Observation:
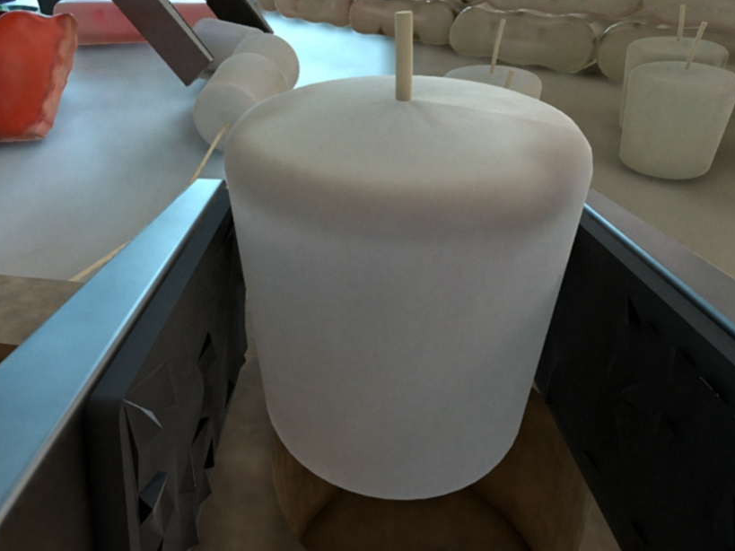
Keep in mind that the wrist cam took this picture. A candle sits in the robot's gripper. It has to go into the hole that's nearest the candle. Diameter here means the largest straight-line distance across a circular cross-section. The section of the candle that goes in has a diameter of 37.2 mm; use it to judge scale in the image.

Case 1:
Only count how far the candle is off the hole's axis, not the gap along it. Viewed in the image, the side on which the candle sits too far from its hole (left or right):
Left

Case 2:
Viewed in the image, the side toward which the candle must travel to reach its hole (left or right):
Right

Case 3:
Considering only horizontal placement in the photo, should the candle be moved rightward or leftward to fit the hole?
It should be moved rightward.

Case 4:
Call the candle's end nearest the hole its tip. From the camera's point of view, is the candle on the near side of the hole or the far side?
The far side.

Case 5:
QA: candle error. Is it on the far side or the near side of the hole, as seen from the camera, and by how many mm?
Far side, 7.8 mm
